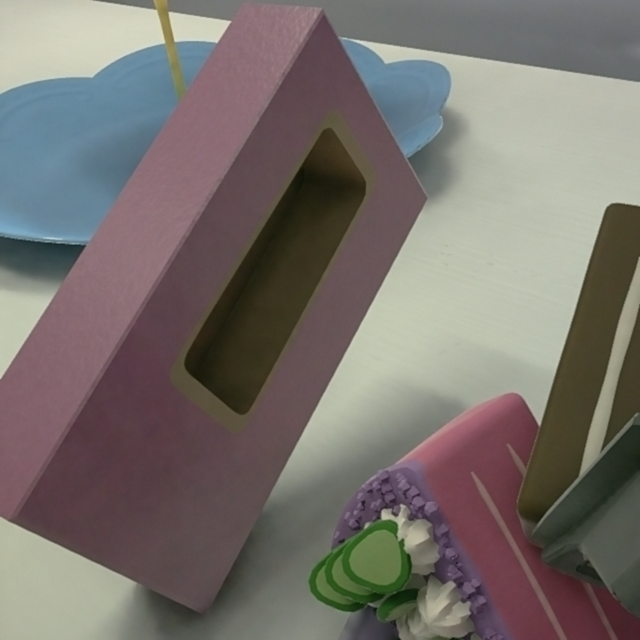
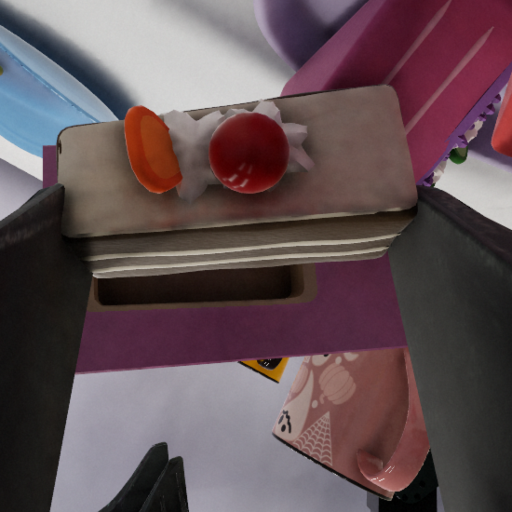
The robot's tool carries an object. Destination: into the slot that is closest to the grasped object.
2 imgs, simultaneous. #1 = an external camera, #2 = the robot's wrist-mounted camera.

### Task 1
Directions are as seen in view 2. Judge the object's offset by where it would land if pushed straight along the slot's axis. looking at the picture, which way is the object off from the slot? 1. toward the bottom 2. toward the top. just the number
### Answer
2
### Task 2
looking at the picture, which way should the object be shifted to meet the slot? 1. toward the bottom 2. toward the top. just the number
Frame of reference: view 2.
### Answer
1
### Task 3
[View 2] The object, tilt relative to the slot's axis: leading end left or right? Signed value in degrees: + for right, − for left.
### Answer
+6.8
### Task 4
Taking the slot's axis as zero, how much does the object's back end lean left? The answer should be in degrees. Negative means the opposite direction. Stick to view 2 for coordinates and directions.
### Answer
+6.8
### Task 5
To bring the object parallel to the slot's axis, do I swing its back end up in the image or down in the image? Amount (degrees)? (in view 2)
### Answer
7.9° down
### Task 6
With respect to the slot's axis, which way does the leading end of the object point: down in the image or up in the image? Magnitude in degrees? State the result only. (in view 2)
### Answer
7.9° down
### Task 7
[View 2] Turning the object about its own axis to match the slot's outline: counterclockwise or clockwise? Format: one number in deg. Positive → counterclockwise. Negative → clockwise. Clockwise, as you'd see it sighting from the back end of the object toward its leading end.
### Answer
-1.1
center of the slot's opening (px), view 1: [283, 269]
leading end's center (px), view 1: [564, 368]
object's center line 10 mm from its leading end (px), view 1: [616, 381]
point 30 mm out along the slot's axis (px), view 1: [390, 299]
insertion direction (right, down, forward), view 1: [-0.79, -0.24, 0.57]
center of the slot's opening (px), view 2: [199, 258]
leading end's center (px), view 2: [233, 214]
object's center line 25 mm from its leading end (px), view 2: [233, 179]
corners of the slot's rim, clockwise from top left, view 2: [92, 218], [297, 207], [305, 296], [94, 311]
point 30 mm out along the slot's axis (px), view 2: [207, 249]
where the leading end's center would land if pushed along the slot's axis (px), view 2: [206, 245]
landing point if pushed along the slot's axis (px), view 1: [286, 287]
